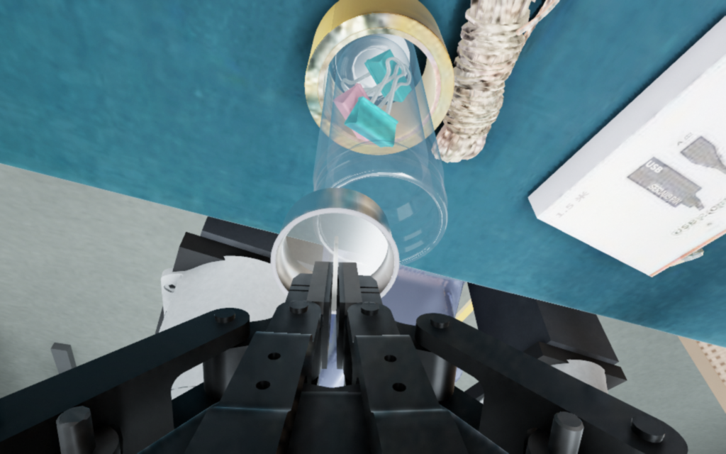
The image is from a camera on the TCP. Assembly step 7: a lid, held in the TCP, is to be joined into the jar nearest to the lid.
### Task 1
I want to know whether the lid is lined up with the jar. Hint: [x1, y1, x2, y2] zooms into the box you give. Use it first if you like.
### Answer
[90, 70, 430, 410]
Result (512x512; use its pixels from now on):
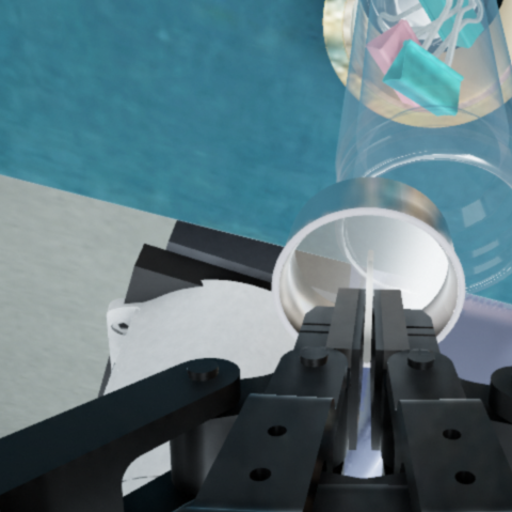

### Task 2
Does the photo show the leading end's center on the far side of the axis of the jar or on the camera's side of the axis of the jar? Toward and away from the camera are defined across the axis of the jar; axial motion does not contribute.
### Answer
Camera's side

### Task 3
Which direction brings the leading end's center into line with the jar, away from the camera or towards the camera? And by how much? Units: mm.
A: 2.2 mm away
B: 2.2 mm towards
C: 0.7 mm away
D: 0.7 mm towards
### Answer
C

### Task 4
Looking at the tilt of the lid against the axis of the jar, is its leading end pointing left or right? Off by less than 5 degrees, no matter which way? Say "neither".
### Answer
neither

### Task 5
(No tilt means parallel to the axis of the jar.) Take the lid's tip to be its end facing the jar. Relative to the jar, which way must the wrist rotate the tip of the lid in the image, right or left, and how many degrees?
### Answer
Right, 1.8 degrees

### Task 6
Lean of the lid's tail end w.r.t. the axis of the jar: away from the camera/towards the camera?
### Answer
Towards

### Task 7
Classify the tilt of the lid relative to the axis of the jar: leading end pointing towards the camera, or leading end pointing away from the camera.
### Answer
Away

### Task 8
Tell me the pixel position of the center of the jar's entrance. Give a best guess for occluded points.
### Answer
(436, 234)

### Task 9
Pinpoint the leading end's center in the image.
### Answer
(370, 250)

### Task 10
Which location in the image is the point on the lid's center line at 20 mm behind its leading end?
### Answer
(369, 290)

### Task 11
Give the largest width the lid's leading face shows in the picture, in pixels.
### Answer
163

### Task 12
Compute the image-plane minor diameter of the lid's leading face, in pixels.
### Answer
138

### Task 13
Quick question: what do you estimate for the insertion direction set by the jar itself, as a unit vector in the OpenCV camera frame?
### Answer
[0.00, -0.69, 0.72]

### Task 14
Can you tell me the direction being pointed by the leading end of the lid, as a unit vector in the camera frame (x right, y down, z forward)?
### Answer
[-0.04, -0.50, 0.86]

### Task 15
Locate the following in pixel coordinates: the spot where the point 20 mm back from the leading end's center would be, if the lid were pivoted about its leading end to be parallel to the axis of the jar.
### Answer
(367, 303)

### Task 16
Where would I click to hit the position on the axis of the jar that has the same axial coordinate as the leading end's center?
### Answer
(437, 253)

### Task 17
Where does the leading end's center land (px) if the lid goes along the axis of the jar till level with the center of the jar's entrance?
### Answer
(372, 231)
